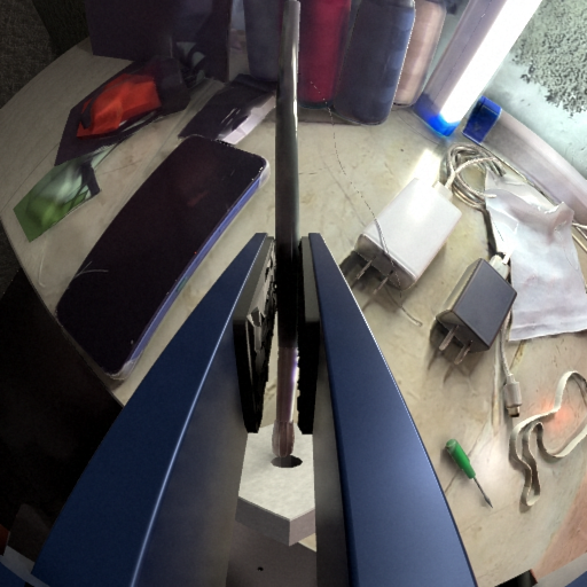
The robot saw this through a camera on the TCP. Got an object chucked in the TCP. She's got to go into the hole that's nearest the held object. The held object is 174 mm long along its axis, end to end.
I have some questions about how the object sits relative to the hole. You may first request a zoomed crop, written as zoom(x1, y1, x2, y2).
zoom(210, 390, 330, 510)
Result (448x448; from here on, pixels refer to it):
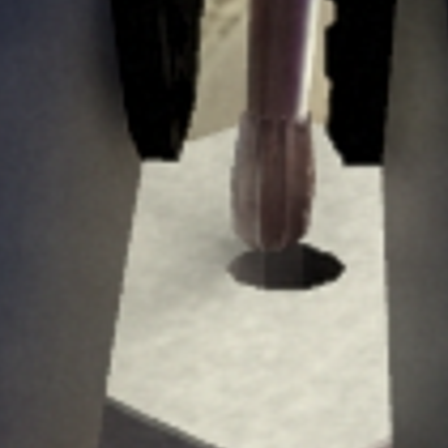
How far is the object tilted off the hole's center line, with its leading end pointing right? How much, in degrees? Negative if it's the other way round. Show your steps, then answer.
Leading end at [270, 245]
20 mm back along its center line: [272, 84]
If it were straight, that would be at [271, 92]
The difference has a component of 0.8 px right
At about 10.91 px/mm, that's 0.8 / 10.91 = 0.1 mm
Its back end leans asin(0.1 / 20) = 0° that way
Final answer: 0
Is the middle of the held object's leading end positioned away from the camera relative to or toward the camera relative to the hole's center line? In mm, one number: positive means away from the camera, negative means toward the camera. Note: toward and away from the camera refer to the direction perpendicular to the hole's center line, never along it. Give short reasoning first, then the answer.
Leading end at [270, 245], hole at [286, 266]
Gap along the axis ≈ 1.0 mm
Pushed straight in, it lands at [270, 252]
Its miss has a component of 14.0 px away from the camera
Scale that way ≈ 6.67 px/mm
Offset = 14.0 / 6.67 = 2.1 mm
Final answer: 2.1
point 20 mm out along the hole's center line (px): [288, 114]
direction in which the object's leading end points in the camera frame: [-0.02, 0.99, 0.15]
